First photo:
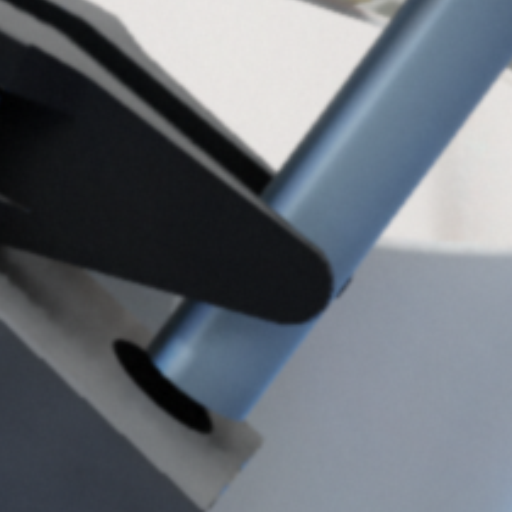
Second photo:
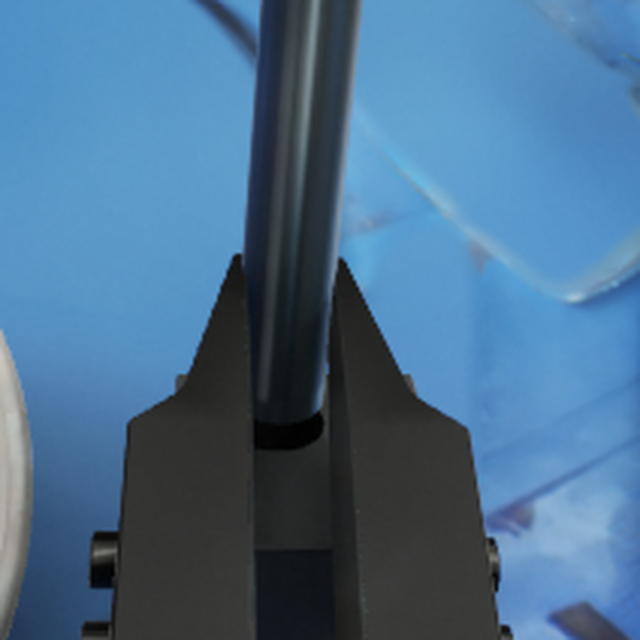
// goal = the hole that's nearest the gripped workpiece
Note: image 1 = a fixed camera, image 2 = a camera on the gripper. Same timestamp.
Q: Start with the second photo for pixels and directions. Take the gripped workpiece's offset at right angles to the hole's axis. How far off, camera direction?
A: 2.1 mm too far from the camera.
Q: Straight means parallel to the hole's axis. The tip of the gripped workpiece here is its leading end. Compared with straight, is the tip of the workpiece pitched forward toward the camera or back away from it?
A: The tip is pitched back away from the camera.
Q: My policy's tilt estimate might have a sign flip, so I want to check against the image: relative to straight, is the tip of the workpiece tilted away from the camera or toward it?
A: The tip is tilted away from the camera.
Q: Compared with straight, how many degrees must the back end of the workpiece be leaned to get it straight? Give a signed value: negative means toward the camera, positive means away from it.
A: +6°
